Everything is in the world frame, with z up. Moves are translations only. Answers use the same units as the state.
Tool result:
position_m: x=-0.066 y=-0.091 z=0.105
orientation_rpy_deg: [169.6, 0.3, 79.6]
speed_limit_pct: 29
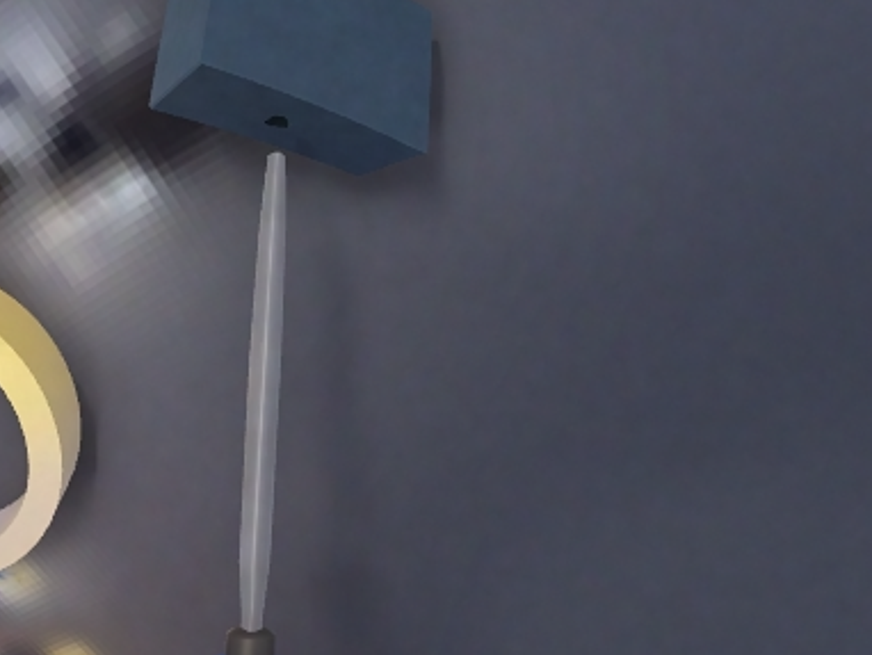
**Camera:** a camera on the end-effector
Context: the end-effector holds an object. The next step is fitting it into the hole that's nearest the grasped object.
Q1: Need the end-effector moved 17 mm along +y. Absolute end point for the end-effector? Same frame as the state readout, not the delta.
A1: x=-0.066 y=-0.074 z=0.105
